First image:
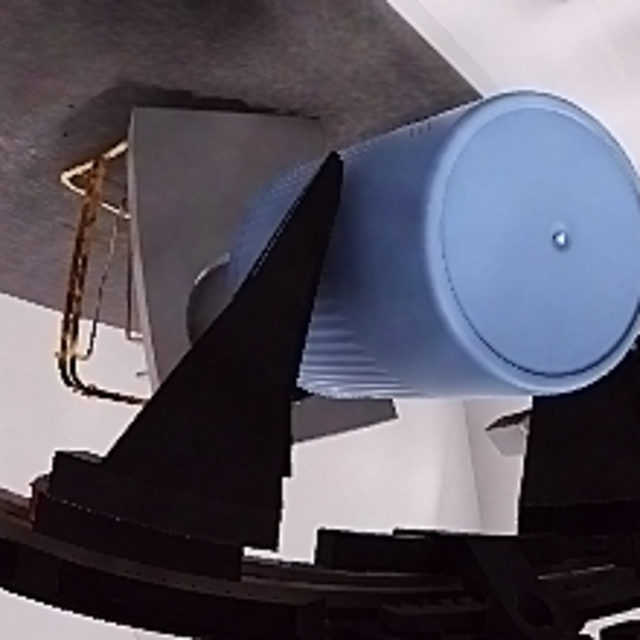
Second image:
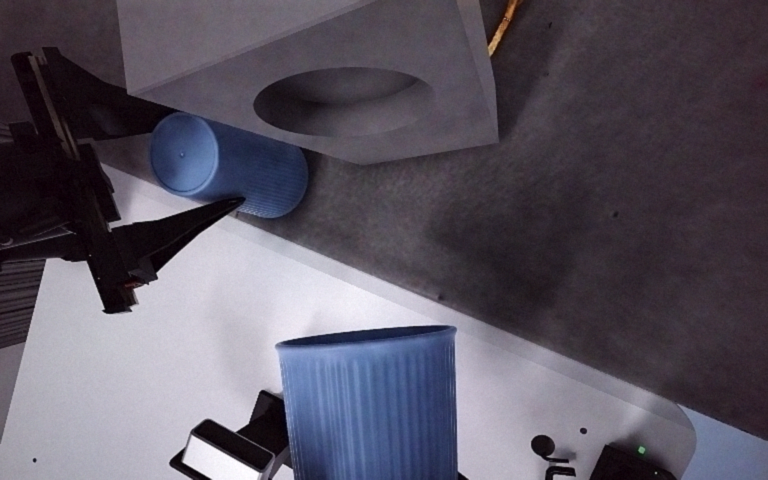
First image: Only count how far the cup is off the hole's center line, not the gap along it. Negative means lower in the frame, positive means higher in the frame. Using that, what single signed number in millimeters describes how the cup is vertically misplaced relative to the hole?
-8.6 mm
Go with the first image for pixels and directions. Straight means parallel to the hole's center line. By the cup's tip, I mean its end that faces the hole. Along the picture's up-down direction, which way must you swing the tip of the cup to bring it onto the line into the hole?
Downward
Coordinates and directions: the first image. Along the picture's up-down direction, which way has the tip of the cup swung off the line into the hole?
Upward
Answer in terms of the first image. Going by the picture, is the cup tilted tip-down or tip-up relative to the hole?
tip-up
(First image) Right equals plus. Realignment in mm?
1.4 mm
